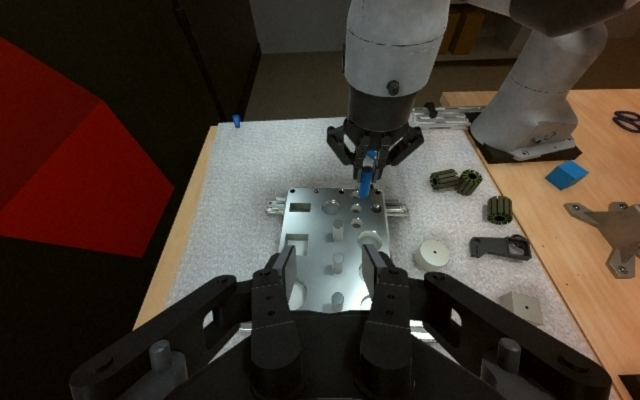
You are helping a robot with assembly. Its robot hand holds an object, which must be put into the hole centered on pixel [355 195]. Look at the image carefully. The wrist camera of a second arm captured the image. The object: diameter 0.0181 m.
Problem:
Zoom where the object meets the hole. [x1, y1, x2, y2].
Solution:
[310, 120, 410, 220]
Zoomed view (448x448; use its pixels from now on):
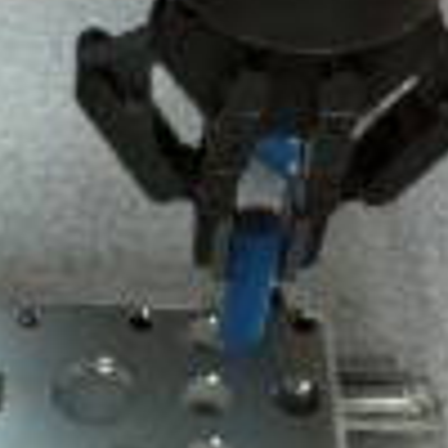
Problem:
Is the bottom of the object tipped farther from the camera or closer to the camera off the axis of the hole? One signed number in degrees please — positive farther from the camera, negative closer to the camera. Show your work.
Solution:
If it were straight, the object would be seen about 38° from end-on
It's seen about 39° from end-on
Its top leans 39 - 38 = 1° farther from the camera, so its bottom points closer to the camera
Answer: -1
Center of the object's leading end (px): x=238, y=331
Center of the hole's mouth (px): x=204, y=336
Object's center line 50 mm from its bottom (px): x=253, y=247
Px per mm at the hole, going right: 2.5
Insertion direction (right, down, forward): [0.04, 0.58, 0.81]
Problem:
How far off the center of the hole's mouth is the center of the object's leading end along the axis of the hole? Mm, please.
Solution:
Unclear from this far: roughly 0 to 33 mm. A closer look would settle it.
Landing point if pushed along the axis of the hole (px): x=236, y=343
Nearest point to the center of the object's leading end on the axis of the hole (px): x=206, y=325
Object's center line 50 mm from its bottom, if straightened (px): x=253, y=249
